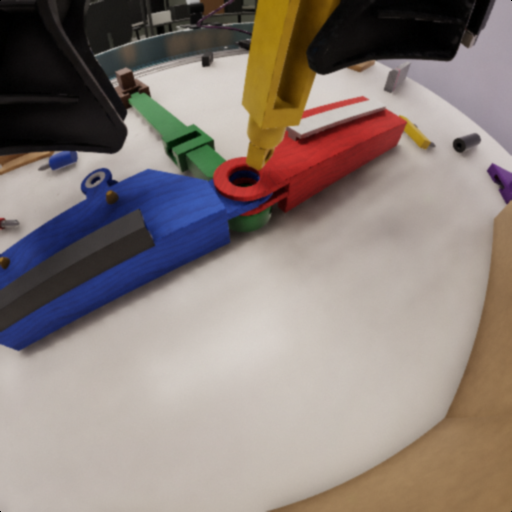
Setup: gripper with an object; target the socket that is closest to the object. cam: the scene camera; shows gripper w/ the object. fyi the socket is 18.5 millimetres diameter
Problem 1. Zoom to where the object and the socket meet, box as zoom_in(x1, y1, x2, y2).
zoom_in(210, 70, 360, 220)
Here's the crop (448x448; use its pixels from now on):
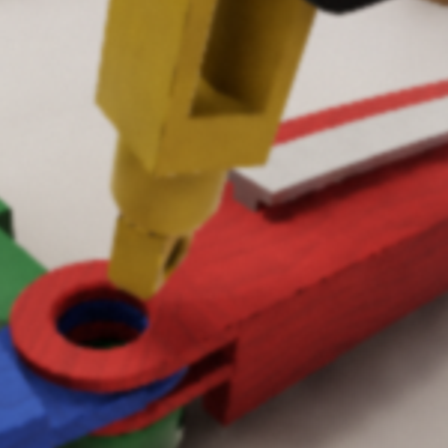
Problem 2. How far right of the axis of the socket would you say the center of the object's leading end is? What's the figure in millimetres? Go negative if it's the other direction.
8.2
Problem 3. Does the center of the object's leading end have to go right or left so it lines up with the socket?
left
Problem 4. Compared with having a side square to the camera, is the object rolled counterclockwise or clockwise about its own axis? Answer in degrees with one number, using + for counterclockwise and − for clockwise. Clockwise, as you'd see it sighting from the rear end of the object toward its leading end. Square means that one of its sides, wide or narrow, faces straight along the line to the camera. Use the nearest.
-19
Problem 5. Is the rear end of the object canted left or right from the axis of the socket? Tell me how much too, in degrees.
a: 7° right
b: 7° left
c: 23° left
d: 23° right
a
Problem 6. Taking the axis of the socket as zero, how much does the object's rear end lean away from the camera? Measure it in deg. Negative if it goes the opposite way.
-4
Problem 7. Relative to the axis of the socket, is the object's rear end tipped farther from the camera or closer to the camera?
closer
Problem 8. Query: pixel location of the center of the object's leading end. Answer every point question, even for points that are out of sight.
[146, 276]
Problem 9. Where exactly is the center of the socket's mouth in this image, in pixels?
[101, 313]
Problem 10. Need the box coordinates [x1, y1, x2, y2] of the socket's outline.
[51, 283, 151, 347]
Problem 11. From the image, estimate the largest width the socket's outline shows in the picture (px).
100 px
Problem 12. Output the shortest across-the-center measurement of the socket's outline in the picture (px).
64 px
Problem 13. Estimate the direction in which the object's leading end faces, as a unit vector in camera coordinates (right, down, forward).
[-0.15, 0.44, 0.89]
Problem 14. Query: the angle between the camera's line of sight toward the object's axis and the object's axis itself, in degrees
48°
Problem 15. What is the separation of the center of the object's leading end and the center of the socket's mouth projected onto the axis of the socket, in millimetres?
10.3 mm
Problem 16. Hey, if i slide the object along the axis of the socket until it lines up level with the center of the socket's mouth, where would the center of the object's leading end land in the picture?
[144, 318]
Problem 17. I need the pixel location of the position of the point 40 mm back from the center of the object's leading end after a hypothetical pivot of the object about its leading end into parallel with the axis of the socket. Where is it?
[153, 73]
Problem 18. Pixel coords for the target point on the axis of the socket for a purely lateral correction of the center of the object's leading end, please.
[100, 271]
